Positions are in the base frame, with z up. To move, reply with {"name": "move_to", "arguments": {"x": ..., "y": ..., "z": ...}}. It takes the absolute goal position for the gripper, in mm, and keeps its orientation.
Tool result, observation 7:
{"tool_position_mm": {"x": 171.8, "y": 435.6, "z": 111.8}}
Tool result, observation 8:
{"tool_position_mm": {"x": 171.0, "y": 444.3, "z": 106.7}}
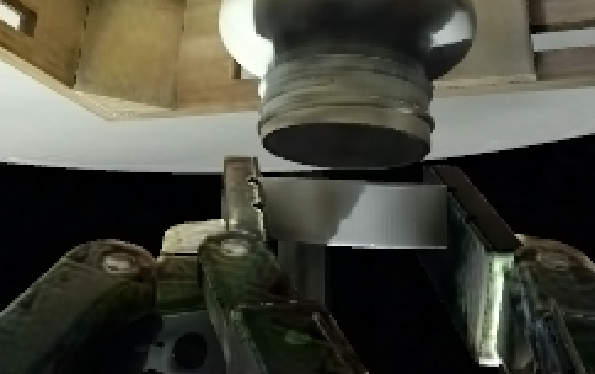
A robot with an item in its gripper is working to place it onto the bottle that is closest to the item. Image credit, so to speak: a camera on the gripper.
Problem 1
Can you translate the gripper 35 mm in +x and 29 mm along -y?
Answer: {"name": "move_to", "arguments": {"x": 206.0, "y": 415.3, "z": 106.7}}
